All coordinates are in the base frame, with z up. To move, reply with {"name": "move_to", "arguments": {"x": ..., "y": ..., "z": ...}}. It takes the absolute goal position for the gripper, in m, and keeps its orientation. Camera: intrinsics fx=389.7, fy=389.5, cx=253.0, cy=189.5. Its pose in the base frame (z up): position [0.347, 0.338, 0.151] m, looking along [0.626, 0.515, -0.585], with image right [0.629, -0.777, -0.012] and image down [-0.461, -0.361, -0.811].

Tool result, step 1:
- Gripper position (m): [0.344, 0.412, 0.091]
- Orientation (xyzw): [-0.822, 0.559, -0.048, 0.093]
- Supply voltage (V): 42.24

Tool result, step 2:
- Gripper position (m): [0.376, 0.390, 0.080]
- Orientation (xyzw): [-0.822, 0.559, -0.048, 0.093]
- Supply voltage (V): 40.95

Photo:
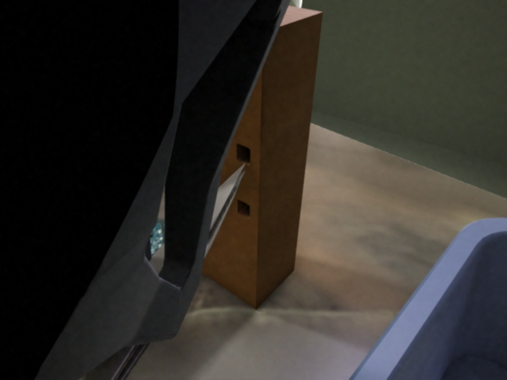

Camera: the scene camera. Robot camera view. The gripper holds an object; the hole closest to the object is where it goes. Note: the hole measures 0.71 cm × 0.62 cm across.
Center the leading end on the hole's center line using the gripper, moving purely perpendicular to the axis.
{"name": "move_to", "arguments": {"x": 0.376, "y": 0.391, "z": 0.085}}

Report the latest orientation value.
[-0.822, 0.559, -0.048, 0.093]

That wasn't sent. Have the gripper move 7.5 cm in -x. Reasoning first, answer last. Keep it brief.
Now at [0.376, 0.390, 0.080]
Move by [-0.075, 0.000, 0.000]
x: 0.376 - 0.075 = 0.301
y: 0.390 + 0.000 = 0.390
z: 0.080 + 0.000 = 0.080
Final answer: {"name": "move_to", "arguments": {"x": 0.301, "y": 0.390, "z": 0.080}}
